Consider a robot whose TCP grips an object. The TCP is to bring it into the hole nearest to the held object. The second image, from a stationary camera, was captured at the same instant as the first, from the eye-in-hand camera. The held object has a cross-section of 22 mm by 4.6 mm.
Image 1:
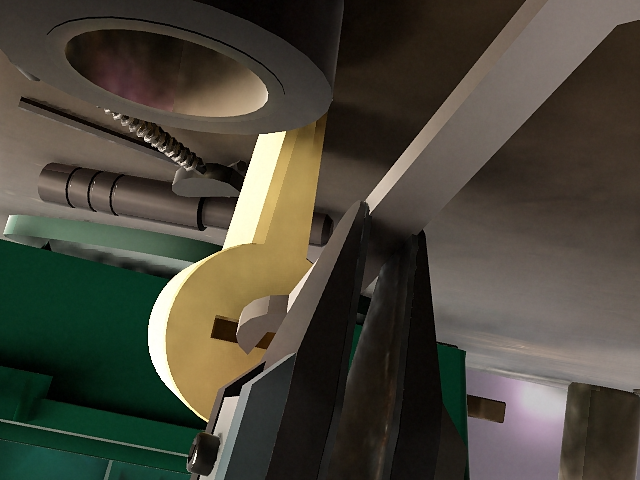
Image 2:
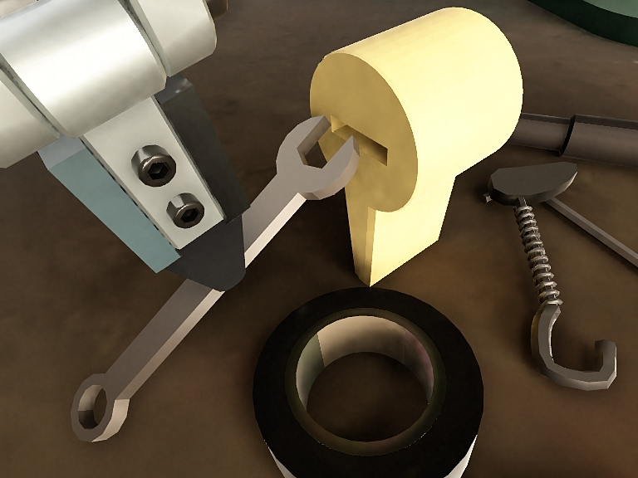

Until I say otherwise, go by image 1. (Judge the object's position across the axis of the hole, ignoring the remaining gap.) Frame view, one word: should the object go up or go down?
up
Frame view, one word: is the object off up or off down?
down
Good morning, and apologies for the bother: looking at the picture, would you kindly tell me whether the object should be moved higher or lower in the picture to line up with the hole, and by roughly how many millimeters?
Higher, by 3 mm
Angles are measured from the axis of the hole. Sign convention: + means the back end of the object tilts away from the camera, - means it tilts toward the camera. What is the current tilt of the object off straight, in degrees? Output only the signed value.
+3
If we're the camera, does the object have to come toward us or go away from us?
toward us
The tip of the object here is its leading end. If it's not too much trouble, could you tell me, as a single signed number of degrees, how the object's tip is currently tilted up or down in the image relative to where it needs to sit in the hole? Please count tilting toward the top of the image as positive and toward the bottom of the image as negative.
-30°
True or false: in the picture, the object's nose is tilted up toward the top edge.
False
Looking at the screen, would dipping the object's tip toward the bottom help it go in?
No
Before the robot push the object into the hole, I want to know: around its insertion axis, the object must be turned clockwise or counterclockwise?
Counterclockwise
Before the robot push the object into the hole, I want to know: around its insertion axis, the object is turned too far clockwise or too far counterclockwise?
Too far clockwise
